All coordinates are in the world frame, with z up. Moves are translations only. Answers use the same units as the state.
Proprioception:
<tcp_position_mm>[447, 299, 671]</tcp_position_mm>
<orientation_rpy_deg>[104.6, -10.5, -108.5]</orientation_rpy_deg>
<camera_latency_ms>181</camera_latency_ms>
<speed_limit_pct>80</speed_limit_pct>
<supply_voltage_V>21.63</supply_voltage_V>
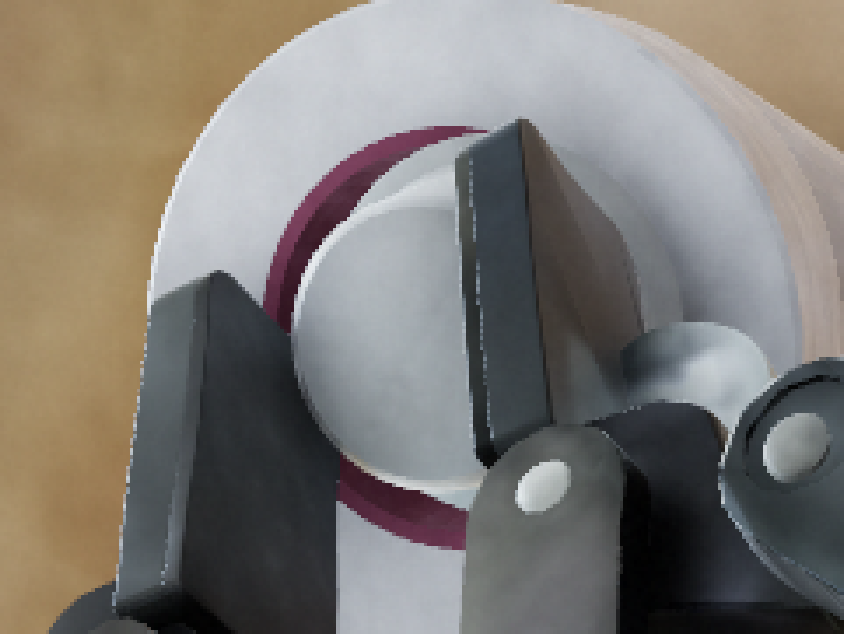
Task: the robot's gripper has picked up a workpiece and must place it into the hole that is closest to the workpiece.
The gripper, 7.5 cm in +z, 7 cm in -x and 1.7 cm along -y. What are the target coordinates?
[377, 282, 746]

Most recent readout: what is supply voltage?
21.63 V
